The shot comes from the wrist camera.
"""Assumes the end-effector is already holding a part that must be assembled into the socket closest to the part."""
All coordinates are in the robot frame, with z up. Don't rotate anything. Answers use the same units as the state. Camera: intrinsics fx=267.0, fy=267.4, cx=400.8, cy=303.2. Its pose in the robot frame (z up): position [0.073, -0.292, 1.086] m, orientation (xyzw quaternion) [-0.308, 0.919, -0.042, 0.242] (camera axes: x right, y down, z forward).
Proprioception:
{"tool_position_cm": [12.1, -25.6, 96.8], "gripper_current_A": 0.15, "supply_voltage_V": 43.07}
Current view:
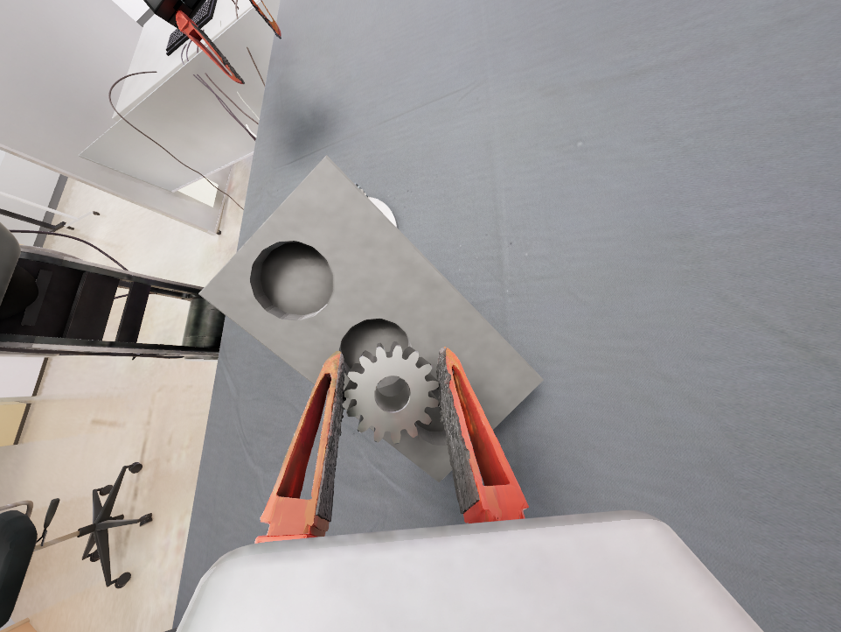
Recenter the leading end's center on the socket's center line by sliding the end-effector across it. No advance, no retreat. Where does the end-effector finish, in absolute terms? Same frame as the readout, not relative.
[12.7, -25.5, 97.3]
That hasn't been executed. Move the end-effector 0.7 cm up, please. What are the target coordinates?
[12.1, -25.6, 97.5]
